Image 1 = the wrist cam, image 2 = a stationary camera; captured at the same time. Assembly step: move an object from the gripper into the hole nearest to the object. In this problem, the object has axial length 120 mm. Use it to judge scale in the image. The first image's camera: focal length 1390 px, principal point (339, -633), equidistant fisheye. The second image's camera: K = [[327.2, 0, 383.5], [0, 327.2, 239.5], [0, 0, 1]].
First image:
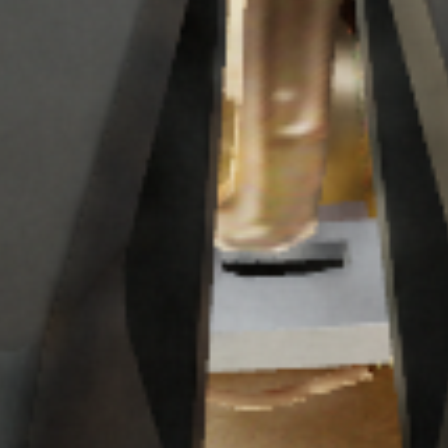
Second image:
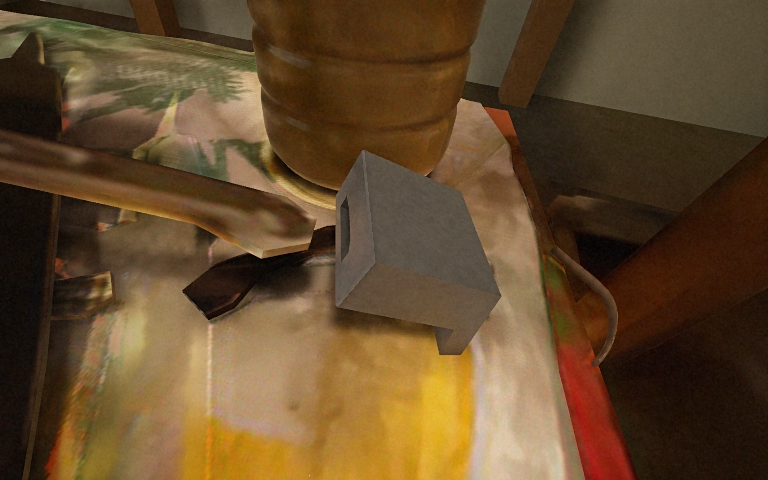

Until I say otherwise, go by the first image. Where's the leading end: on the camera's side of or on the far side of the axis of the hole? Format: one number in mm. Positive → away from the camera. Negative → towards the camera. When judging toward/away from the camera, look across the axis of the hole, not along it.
-1
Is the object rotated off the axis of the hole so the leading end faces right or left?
Right
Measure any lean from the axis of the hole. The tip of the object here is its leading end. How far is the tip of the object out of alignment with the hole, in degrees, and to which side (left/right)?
1.5 degrees, right
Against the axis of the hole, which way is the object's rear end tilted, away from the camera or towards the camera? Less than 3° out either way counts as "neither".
Away
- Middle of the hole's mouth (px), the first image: (286, 259)
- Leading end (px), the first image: (254, 246)
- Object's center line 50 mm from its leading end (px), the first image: (258, 98)
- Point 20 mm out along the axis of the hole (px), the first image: (292, 224)
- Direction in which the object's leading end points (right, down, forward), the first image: [-0.06, 0.84, 0.54]
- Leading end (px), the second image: (315, 232)
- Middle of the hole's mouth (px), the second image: (345, 225)
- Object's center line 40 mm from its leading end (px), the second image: (99, 187)
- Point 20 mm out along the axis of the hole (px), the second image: (262, 200)
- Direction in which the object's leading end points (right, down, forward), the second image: [0.91, 0.20, 0.37]
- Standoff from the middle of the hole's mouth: 7 mm
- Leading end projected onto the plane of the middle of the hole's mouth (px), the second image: (344, 241)
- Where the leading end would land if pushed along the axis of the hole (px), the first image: (253, 258)
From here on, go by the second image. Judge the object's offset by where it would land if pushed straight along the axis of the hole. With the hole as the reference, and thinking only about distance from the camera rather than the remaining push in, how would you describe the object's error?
Closer to the camera than the target
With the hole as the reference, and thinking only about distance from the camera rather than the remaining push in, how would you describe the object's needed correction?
Further from the camera
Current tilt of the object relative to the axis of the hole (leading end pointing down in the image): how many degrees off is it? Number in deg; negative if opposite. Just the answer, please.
-4.2
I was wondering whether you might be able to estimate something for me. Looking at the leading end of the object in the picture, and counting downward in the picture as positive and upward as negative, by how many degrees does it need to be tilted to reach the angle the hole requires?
+4.2°
